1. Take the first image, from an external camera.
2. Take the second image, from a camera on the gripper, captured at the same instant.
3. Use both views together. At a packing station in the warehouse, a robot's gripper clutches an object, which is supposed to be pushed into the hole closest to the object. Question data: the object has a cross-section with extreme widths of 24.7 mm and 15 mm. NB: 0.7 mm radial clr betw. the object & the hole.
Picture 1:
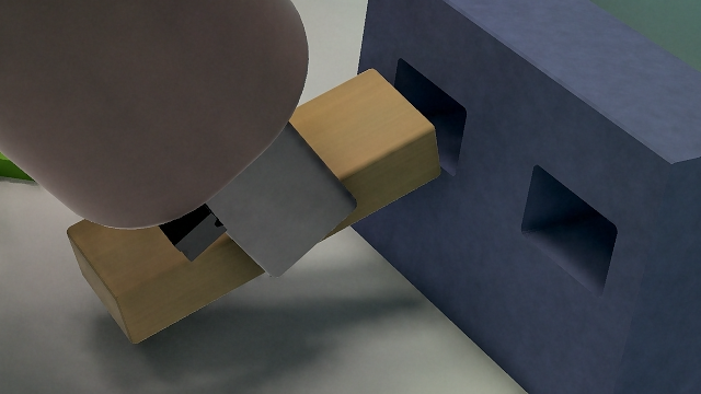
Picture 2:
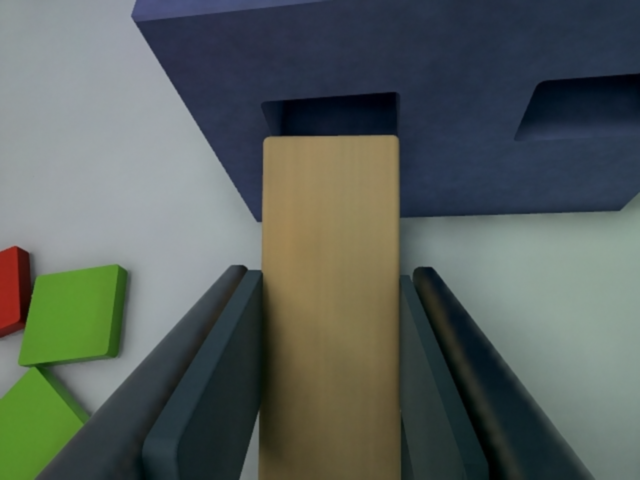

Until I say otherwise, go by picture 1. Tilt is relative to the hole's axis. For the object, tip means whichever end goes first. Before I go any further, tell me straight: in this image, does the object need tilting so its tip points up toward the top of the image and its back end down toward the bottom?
No

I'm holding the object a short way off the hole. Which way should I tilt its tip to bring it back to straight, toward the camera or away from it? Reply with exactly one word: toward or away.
away

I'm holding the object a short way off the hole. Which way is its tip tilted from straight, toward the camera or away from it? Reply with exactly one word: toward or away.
toward

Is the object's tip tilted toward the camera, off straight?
Yes.

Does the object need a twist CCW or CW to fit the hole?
It needs a 5° twist CCW.

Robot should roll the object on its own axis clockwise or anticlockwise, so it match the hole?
anticlockwise

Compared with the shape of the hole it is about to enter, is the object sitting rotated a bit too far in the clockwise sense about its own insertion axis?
Yes
